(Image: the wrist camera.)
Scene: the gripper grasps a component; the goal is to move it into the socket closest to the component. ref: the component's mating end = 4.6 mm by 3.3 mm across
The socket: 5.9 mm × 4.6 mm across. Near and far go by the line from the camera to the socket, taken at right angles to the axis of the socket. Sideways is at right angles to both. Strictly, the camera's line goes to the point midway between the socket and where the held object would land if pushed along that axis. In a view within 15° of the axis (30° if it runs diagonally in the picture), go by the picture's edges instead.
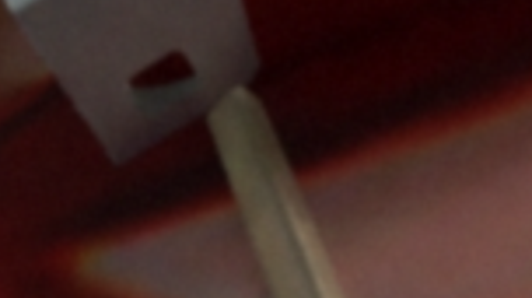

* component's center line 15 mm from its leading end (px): (270, 202)
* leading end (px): (234, 111)

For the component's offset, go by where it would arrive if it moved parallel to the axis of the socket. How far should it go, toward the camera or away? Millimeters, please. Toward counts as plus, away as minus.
+4.2 mm

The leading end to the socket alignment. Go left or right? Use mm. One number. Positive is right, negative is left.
-4.1

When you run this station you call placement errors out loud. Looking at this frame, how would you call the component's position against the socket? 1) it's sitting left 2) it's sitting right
2
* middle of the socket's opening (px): (163, 83)
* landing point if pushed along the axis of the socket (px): (224, 95)

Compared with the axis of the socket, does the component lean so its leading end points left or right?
right

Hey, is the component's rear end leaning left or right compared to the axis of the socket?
left

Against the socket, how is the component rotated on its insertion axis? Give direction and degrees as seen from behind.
Anticlockwise 17°

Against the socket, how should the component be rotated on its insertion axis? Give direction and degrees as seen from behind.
Clockwise 17°
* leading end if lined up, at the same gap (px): (172, 99)
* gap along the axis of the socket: 3.2 mm

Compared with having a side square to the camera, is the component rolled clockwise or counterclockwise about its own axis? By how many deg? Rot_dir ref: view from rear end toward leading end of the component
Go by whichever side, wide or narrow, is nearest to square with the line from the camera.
26 deg counterclockwise
